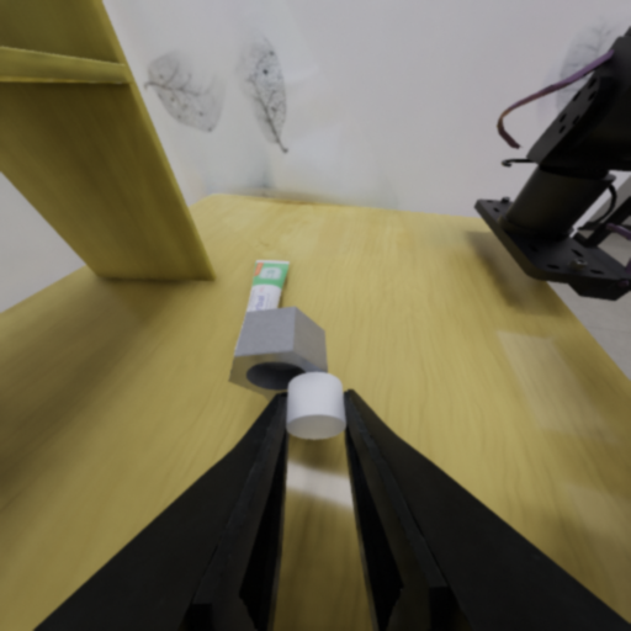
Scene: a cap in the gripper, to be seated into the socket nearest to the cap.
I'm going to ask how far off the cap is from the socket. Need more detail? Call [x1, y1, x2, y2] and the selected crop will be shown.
[200, 300, 410, 510]
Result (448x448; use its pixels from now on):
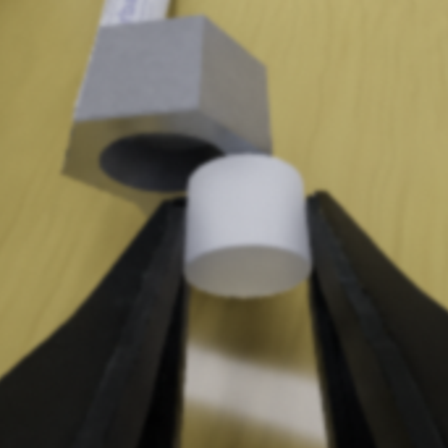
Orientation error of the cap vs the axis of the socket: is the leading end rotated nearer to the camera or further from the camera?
Further
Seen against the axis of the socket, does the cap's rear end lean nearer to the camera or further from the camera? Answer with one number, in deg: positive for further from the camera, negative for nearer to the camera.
-7
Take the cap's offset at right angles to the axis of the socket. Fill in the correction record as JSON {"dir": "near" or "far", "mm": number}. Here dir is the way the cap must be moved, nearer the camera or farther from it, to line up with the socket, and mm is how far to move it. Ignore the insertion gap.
{"dir": "near", "mm": 6.7}
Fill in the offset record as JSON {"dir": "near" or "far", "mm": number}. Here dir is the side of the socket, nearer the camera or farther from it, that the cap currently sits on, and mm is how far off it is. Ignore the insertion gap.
{"dir": "far", "mm": 6.7}
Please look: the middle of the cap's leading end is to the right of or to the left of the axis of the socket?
Right
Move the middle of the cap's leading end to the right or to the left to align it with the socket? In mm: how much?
Left, 17.4 mm
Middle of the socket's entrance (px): [164, 165]
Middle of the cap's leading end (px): [245, 186]
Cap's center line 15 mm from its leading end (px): [247, 256]
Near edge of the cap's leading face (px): [250, 152]
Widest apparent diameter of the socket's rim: 130 px
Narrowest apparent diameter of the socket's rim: 60 px
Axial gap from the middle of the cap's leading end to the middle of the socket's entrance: 1.4 mm
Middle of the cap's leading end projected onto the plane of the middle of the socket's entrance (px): [245, 180]
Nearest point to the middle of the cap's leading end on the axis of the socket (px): [164, 172]
